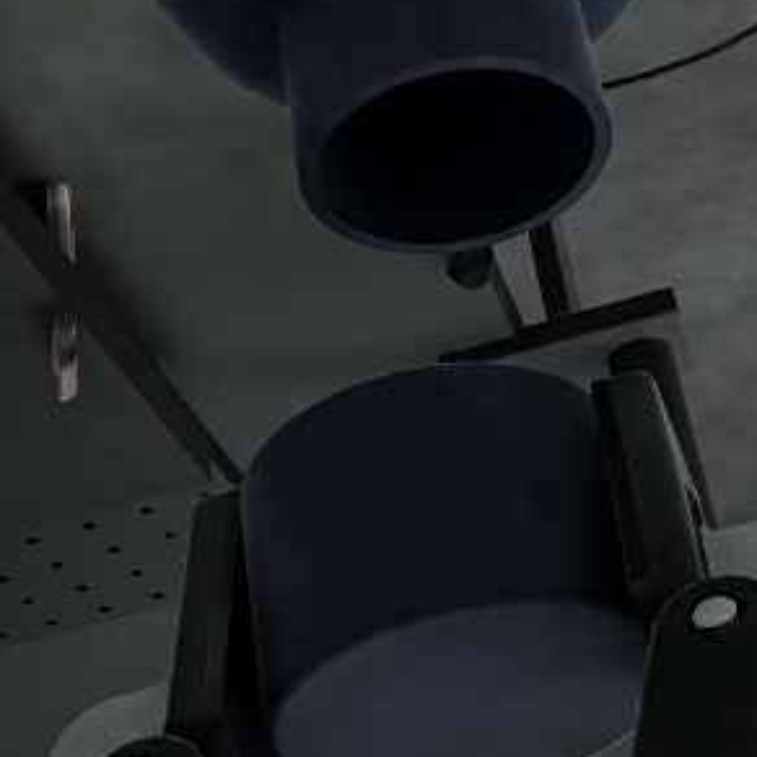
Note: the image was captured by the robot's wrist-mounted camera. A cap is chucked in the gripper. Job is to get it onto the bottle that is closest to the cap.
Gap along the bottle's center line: 31.9 mm
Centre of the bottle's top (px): (456, 161)

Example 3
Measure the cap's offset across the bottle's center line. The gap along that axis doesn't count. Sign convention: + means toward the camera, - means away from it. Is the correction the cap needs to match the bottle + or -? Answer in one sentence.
The correction is +.

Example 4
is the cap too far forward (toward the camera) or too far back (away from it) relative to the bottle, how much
too far back, 12.8 mm
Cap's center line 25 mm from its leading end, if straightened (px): (468, 689)
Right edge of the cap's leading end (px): (619, 435)

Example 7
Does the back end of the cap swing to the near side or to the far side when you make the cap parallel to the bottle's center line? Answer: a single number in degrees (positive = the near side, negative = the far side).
-4
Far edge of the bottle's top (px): (470, 250)
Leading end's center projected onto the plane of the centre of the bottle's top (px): (391, 238)
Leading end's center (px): (431, 473)
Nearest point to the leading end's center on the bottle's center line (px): (505, 401)
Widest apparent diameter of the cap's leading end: 385 px
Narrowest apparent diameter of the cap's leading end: 207 px
